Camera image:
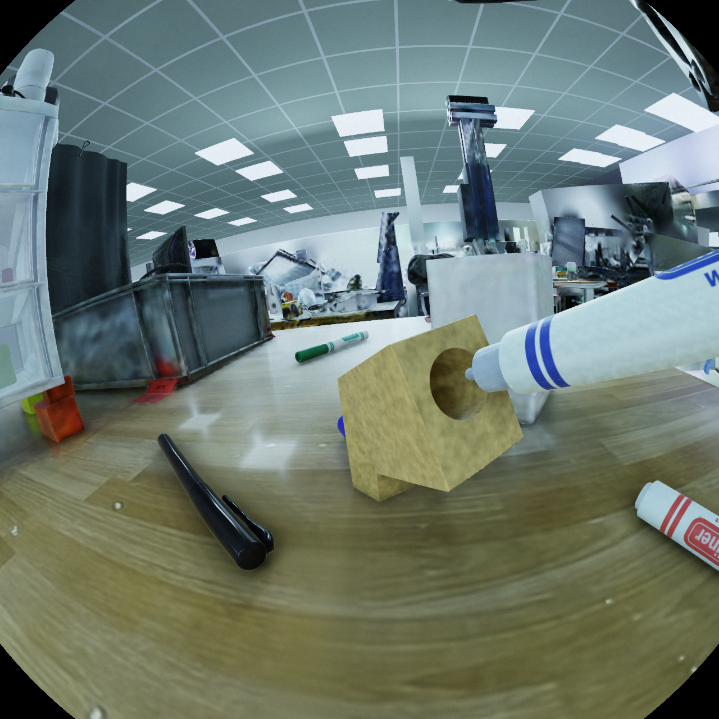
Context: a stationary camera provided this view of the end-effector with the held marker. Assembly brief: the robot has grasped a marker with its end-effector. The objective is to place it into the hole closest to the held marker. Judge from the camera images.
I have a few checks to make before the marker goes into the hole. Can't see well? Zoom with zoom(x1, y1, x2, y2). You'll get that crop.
zoom(310, 230, 660, 580)
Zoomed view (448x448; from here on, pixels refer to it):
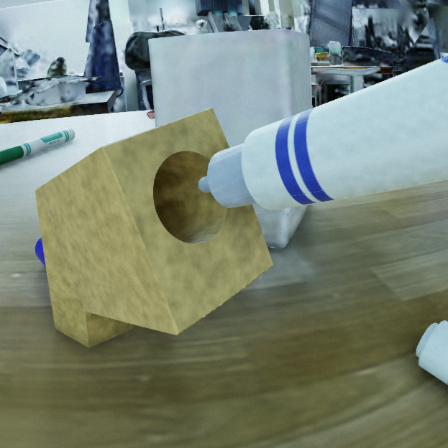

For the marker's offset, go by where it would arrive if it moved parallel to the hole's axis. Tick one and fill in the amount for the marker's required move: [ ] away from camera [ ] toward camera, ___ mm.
Toward camera, 1 mm

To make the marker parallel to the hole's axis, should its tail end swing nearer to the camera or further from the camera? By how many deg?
Nearer, 3°
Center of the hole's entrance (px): [192, 196]
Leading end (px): [200, 185]
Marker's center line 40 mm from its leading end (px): [384, 137]
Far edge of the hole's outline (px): [225, 186]
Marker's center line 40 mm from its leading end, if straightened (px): [376, 127]
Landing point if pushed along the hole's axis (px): [194, 187]
